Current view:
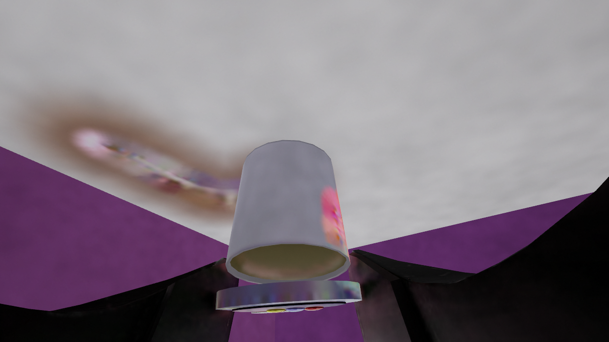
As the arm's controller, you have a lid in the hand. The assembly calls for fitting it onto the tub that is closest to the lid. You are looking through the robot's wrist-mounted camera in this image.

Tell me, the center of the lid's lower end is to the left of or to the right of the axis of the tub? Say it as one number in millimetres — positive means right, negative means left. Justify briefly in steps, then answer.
Leading end at (289, 289), tub at (288, 268)
Gap along the axis ≈ 7.4 mm
Pushed straight on, it lands at (289, 268)
Its miss has a component of 0.4 px right
Scale that way ≈ 2.81 px/mm
Offset = 0.4 / 2.81 = 0.1 mm
So: +0.1

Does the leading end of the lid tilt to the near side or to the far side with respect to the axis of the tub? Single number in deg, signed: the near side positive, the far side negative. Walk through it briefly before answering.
If it were straight, the lid would be seen about 75° from end-on
It's seen about 85° from end-on
Its tail end leans 85 - 75 = 10° to the far side, so its leading end points to the near side
So: +10

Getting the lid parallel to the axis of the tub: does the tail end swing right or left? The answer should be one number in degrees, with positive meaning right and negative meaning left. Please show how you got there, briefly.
Leading end at (289, 289)
10 mm back along its center line: (290, 322)
If it were straight, that would be at (289, 322)
The difference has a component of 0.9 px right
At about 3.11 px/mm, that's 0.9 / 3.11 = 0.3 mm
Its tail end leans asin(0.3 / 10) = 2° that way, so its leading end points left
So: -2
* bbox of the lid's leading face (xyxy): [216, 280, 359, 296]
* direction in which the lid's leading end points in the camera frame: [-0.06, -0.89, 0.45]
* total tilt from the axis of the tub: 11 degrees
